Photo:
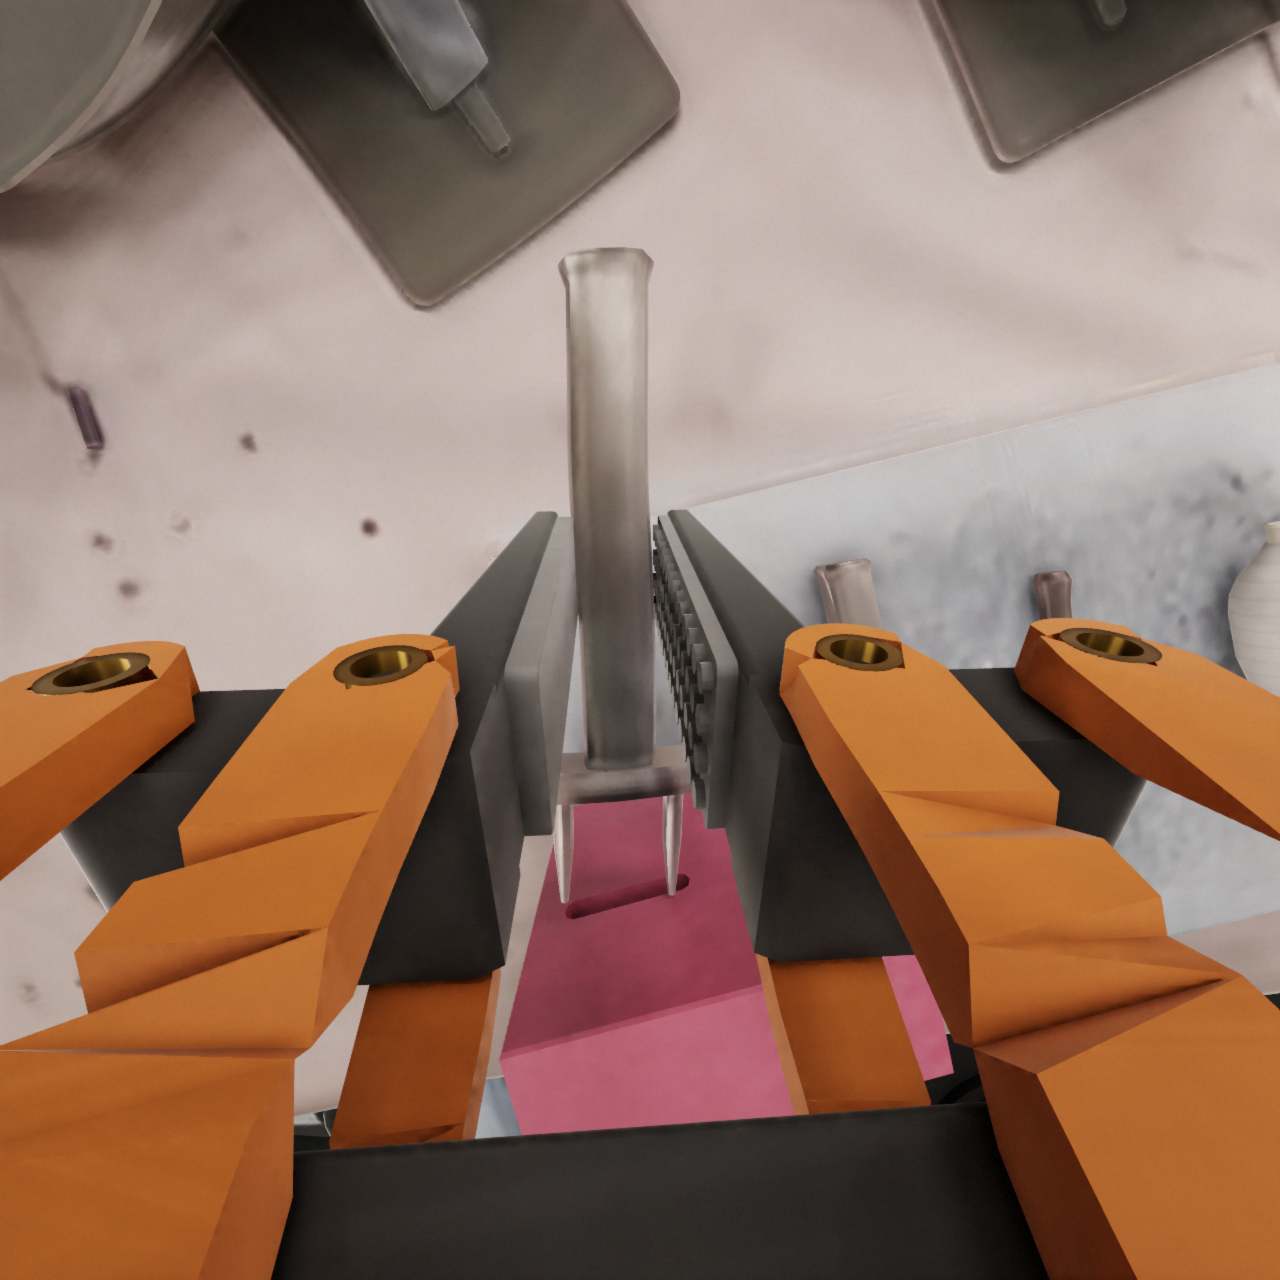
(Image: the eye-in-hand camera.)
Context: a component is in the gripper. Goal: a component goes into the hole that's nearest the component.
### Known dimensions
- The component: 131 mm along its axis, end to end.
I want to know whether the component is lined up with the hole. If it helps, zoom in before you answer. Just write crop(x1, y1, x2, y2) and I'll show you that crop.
crop(340, 510, 930, 1100)
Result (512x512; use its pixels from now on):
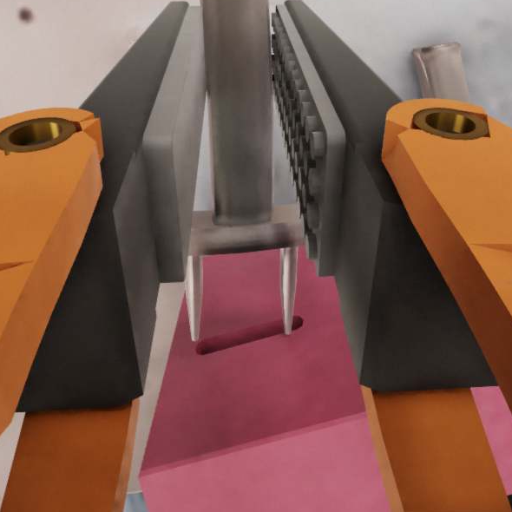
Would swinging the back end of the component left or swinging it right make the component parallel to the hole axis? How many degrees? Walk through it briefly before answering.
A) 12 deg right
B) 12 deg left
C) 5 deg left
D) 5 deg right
Leading end at (241, 336)
50 mm back along its center line: (235, 153)
If it were straight, that would be at (192, 155)
The difference has a component of 41.2 px right
At about 4.07 px/mm, that's 41.2 / 4.07 = 10.1 mm
Its back end leans asin(10.1 / 50) = 12° that way, so its leading end points left
So: B
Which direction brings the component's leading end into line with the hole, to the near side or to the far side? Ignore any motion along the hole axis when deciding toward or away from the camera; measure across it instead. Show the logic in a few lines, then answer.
Leading end at (241, 336), hole at (249, 334)
Gap along the axis ≈ 3.0 mm
Pushed straight in, it lands at (244, 346)
Its miss has a component of 9.5 px to the near side
Scale that way ≈ 2.07 px/mm
Offset = 9.5 / 2.07 = 4.6 mm
So: far side
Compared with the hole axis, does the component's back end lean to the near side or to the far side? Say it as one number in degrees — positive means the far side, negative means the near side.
-7
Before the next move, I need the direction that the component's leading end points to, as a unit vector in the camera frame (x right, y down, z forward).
[0.02, 0.98, 0.20]
